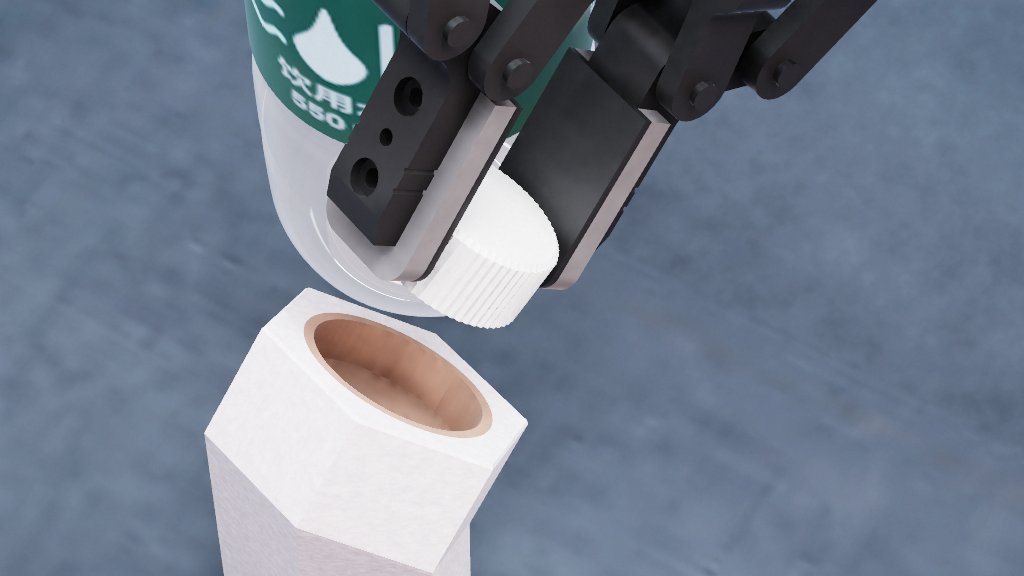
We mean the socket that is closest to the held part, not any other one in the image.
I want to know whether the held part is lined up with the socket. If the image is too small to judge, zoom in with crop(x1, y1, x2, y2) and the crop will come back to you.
crop(190, 50, 590, 450)
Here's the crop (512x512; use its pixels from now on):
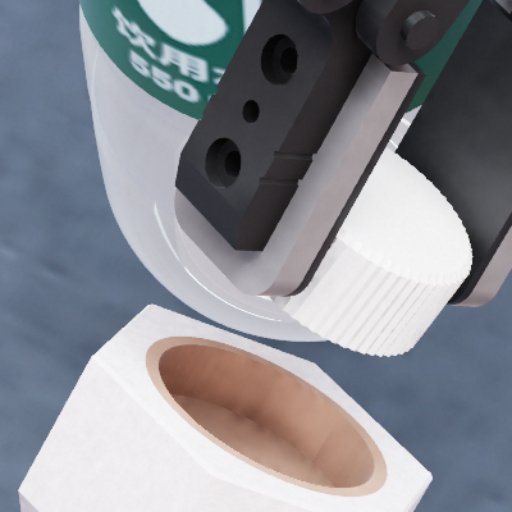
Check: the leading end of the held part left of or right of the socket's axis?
Left
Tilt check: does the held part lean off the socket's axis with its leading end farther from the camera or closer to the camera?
Farther
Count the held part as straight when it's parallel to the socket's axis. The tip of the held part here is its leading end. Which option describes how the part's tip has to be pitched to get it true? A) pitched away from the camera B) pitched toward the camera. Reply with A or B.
B
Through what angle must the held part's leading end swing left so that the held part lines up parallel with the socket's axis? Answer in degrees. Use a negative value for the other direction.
-7
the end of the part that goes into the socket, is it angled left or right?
left
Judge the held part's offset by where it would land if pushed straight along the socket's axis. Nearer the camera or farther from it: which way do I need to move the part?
Farther from it.
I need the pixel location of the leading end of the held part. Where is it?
(322, 273)
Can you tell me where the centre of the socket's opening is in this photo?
(267, 415)
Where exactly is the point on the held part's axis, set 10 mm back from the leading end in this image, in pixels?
(364, 220)
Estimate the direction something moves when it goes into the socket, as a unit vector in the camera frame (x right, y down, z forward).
[-0.47, 0.82, 0.34]
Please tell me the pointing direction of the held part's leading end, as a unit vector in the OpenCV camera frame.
[-0.55, 0.70, 0.44]
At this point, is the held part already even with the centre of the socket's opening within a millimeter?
No
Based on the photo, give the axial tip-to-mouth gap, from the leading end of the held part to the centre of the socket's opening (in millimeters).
23 mm
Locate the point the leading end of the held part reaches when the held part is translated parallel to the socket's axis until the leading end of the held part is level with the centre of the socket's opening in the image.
(242, 415)
